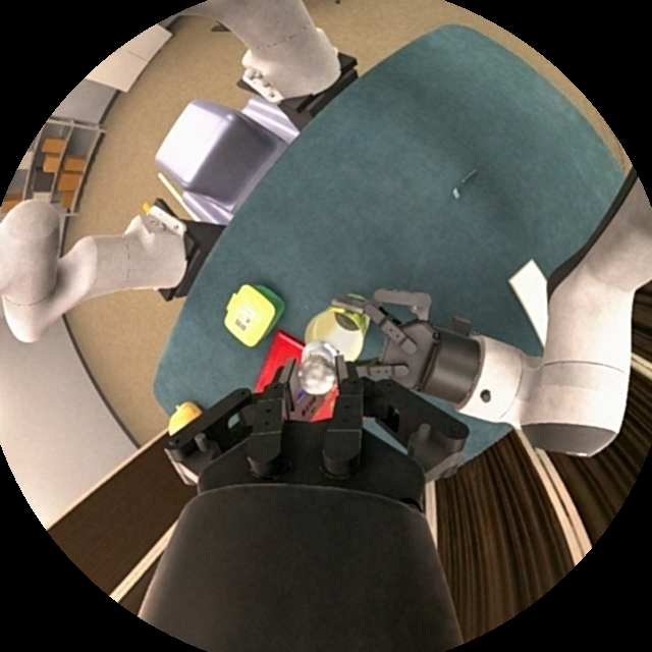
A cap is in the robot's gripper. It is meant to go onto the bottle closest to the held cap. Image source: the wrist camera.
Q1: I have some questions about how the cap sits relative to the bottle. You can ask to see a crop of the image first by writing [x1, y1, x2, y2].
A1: [280, 320, 390, 430]
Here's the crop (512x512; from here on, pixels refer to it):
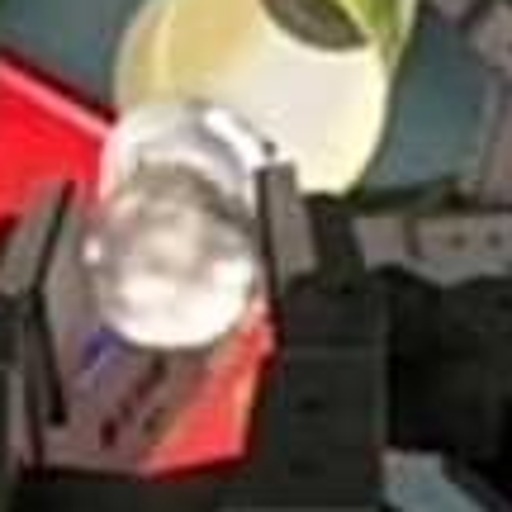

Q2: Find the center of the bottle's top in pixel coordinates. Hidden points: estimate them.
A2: (167, 206)

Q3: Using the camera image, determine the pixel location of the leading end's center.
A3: (174, 243)

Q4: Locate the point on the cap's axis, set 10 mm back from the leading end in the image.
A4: (172, 268)

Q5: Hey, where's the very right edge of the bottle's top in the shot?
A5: (238, 214)

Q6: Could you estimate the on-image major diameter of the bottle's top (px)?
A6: 144

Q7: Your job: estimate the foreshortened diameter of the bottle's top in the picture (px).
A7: 124

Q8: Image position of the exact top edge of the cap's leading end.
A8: (173, 161)

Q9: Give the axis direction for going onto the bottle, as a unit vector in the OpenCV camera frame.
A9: [0.26, -0.25, 0.93]

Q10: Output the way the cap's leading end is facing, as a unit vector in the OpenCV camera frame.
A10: [0.00, -0.20, 0.98]

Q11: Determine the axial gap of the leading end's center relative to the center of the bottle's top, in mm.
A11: 12.6

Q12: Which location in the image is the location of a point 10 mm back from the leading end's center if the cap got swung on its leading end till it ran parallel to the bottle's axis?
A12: (155, 270)

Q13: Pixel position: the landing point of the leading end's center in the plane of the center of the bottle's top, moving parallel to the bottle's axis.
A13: (195, 212)

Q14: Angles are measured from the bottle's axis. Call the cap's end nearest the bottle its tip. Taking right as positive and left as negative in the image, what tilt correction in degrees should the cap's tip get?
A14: 15°

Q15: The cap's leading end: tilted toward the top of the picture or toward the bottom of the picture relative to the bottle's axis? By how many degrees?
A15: 3 degrees down

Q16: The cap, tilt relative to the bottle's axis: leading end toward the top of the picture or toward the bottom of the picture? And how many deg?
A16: 3 degrees down

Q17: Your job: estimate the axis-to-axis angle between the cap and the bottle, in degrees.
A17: 15
